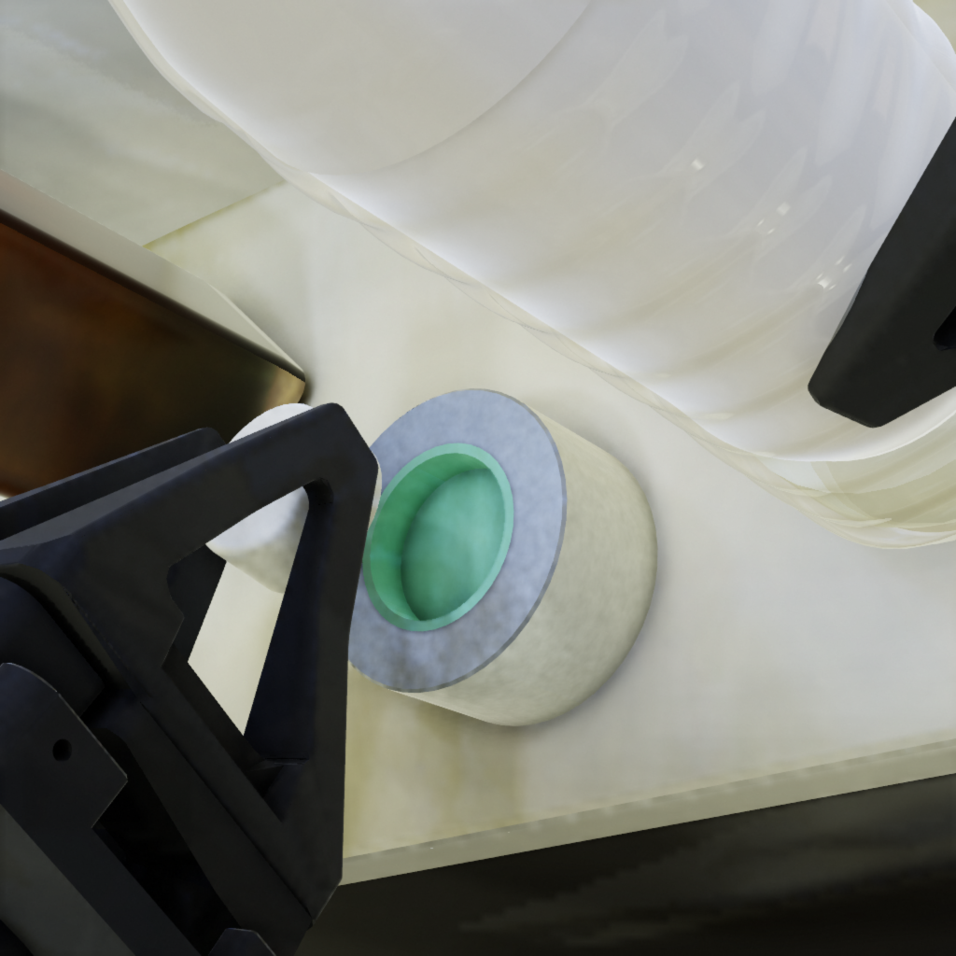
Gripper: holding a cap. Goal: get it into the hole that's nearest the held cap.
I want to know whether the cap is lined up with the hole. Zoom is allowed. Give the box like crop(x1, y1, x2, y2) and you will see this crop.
crop(160, 380, 510, 730)
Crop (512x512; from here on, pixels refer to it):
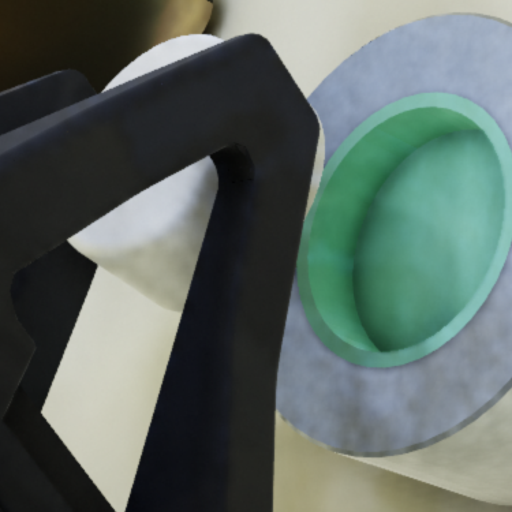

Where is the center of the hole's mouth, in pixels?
[403, 227]

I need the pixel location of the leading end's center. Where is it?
[228, 199]

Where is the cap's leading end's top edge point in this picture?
[295, 94]

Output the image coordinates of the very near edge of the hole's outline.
[490, 265]

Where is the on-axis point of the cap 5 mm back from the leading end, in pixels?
[201, 180]

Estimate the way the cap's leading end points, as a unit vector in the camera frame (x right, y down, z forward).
[0.60, 0.49, 0.63]

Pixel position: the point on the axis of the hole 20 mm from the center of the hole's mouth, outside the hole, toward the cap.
[298, 180]

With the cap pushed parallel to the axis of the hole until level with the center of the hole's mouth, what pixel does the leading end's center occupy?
[365, 258]

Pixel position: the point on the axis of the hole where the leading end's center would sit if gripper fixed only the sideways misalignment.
[267, 166]

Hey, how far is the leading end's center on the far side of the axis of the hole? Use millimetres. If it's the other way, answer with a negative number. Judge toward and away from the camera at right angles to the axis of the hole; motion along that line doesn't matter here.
4

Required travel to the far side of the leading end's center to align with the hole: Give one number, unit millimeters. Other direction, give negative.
-4

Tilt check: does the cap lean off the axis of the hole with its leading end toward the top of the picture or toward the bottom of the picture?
Down

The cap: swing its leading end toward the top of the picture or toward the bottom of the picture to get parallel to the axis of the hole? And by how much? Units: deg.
10 deg up

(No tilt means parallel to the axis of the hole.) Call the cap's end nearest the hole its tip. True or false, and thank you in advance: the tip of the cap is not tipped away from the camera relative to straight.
True
